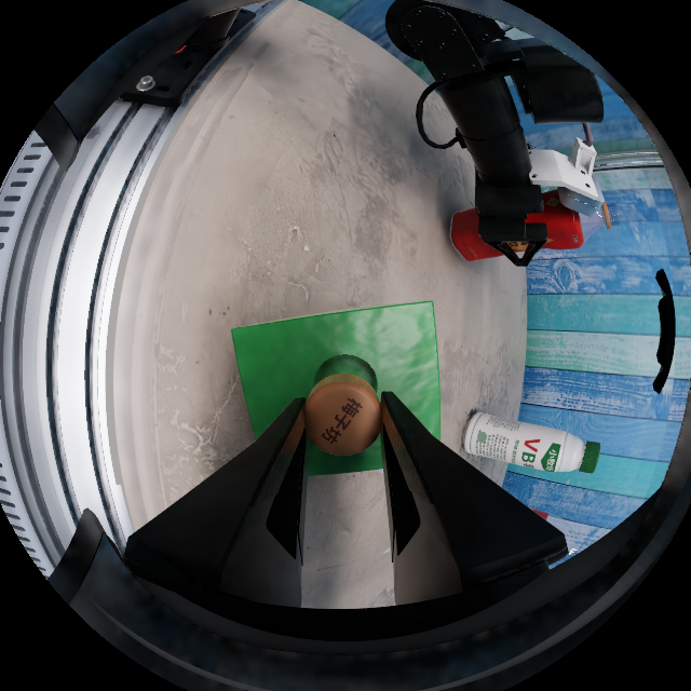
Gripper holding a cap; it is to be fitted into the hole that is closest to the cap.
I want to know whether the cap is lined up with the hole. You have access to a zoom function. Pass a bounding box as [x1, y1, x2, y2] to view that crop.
[270, 320, 410, 460]
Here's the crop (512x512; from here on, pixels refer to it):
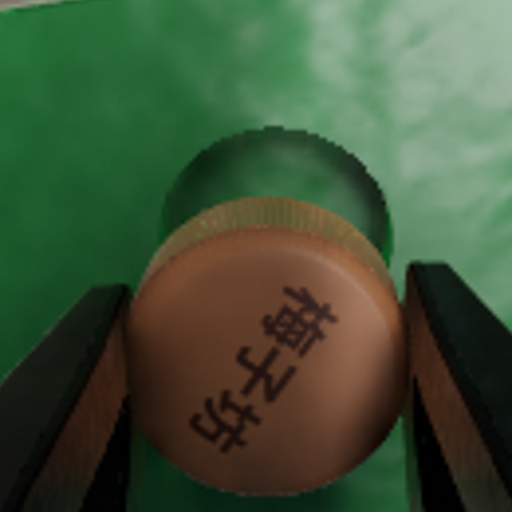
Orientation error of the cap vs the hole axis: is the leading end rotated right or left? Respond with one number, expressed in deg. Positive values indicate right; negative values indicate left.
0
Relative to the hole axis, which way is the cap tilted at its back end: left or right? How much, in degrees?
0 degrees
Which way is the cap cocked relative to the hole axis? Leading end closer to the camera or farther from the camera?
Farther
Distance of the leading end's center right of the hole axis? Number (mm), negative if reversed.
0
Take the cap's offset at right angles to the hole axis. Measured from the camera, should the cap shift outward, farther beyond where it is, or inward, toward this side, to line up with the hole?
Inward
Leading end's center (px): x=267, y=324
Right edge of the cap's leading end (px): x=399, y=330
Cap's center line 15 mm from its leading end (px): x=265, y=373
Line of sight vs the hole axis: 18 degrees
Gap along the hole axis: 24 mm
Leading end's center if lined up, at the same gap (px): x=271, y=306
